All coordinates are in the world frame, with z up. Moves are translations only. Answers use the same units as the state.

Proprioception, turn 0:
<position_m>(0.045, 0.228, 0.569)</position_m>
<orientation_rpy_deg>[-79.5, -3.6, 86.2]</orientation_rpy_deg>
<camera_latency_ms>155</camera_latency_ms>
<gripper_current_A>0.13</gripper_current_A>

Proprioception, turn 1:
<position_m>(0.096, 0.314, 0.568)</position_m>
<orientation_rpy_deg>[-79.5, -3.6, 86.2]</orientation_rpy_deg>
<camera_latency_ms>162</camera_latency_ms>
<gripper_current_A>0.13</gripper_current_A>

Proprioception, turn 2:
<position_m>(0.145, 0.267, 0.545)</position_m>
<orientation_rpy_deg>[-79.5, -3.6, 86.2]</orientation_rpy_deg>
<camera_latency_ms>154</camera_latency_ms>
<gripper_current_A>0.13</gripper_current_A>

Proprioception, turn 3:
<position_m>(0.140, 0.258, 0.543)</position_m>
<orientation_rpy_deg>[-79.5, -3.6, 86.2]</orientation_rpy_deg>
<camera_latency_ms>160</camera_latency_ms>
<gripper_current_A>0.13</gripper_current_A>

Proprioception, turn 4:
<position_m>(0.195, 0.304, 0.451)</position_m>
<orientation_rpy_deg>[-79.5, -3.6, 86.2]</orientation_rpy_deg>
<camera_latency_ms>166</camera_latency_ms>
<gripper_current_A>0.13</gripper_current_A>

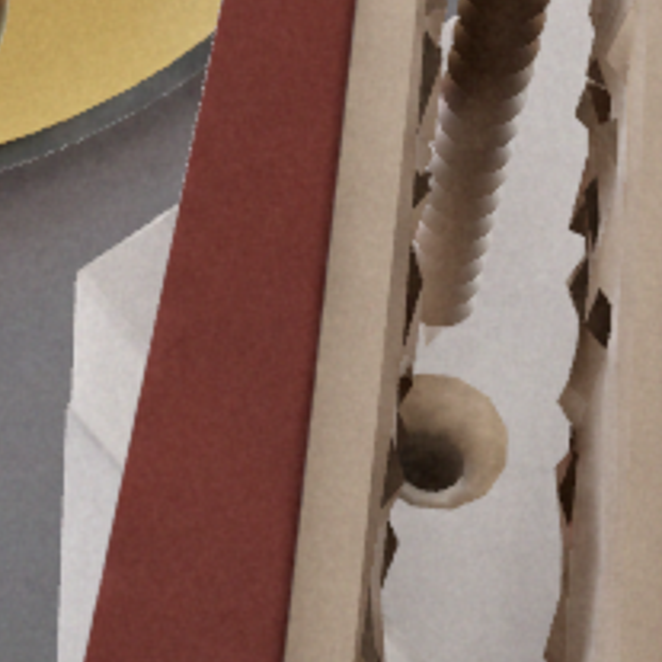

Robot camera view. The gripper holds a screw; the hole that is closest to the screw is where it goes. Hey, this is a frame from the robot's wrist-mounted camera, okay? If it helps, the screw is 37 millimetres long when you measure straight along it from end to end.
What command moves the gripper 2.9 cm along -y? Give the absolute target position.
(0.195, 0.275, 0.451)
